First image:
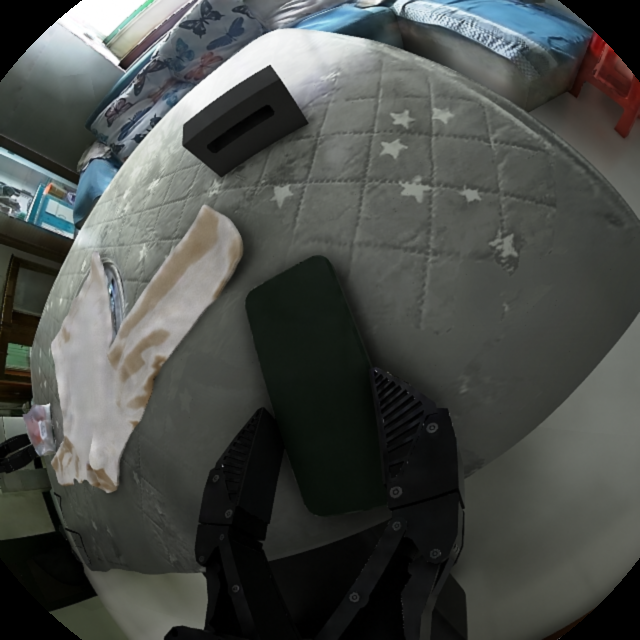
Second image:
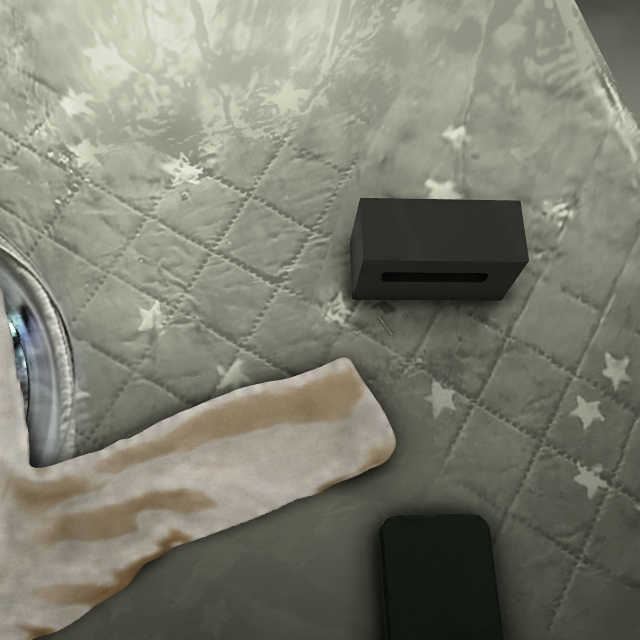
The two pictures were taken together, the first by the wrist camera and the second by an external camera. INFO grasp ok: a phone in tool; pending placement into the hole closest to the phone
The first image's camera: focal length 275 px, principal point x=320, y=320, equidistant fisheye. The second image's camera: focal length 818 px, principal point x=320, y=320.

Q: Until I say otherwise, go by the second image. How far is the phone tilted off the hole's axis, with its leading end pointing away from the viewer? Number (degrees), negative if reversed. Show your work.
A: If it were straight, the phone would be seen about 81° from end-on
It's seen about 80° from end-on
Its back end leans 81 - 80 = 1° toward the viewer, so its leading end points away from the viewer
=> 1

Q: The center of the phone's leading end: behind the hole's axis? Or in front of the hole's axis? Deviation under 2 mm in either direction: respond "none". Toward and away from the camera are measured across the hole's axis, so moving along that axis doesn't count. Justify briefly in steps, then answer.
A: The second image: leading end at x=432, y=515, hole at x=434, y=277
The first image: leading end at x=283, y=274, hole at x=239, y=129
Let g be the gap along the axis, d the offset away from the second image's camera, and s the offset to the right in the second image
s ≈ -13.7 mm
In the second image it looks 143.4 mm out along the axis: 0.9 g + 0.43 d + 0.01 s = 143.4
In the first image it looks 2.0 mm across the axis (right is positive): 0.59 d + 0.81 s = 2.0
Solving: g = 148.9 mm, d = 22.2 mm
=> behind

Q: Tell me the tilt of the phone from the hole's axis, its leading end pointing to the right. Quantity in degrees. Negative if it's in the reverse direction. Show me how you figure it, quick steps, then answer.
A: Leading end at x=432, y=515
50 mm back along its center line: x=440, y=602
If it were straight, that would be at x=439, y=602
The difference has a component of 1.5 px to the right
At about 1.73 px/mm, that's 1.5 / 1.73 = 0.9 mm
Its back end leans asin(0.9 / 50) = 1° that way, so its leading end points to the left
=> -1

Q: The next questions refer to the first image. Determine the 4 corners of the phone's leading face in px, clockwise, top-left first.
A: x=246, y=290, x=316, y=252, x=322, y=257, x=254, y=294

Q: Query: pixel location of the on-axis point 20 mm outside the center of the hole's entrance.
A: x=242, y=139

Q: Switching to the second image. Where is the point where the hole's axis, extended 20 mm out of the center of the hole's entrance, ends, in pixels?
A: x=436, y=305

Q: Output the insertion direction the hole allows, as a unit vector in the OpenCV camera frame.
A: [-0.03, -0.92, 0.39]

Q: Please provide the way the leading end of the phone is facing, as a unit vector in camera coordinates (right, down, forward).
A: [-0.04, -0.91, 0.41]

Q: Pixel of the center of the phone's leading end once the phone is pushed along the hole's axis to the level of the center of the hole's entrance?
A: x=414, y=293

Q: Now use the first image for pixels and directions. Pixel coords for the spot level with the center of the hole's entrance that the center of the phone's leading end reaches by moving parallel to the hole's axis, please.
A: x=247, y=149
